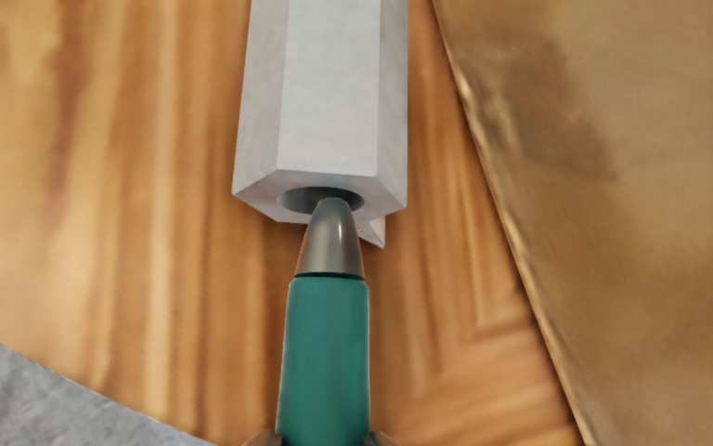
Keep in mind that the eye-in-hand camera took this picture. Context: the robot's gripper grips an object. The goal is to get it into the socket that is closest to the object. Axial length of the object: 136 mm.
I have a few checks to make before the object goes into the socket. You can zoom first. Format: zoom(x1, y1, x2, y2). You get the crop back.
zoom(200, 56, 590, 446)
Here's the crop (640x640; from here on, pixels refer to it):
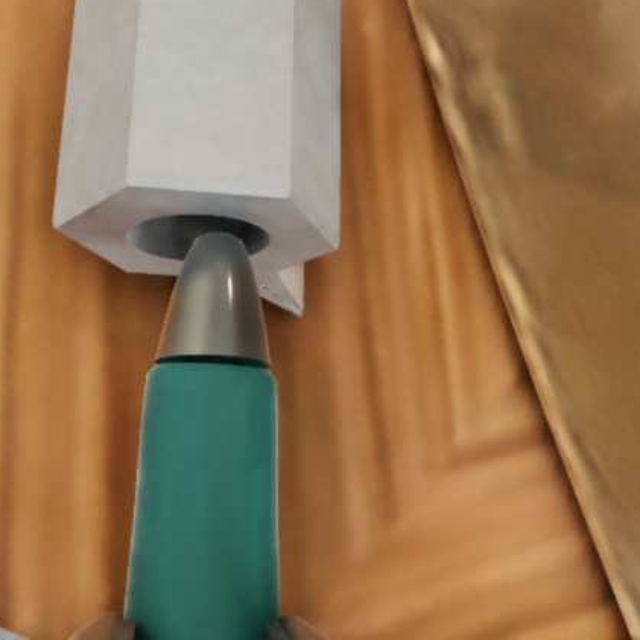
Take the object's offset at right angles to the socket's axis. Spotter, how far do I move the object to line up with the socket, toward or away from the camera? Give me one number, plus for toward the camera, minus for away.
-4.2 mm
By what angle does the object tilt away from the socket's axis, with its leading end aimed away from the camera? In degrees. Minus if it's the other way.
-3.6
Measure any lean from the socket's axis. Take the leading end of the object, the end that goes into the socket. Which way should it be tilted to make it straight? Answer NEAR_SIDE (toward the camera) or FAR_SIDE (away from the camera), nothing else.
FAR_SIDE
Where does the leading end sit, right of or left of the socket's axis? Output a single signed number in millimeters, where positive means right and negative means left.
1.7
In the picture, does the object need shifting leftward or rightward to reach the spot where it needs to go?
It needs shifting leftward.
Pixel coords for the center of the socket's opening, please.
(198, 239)
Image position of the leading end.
(218, 237)
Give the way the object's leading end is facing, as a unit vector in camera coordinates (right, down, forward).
[0.03, -0.97, 0.25]
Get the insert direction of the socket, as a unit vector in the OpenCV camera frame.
[0.03, -0.95, 0.31]
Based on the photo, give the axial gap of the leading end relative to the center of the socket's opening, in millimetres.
1.2 mm
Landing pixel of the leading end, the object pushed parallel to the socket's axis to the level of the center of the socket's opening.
(219, 222)
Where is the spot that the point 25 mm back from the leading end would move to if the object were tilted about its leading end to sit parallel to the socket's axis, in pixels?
(203, 570)
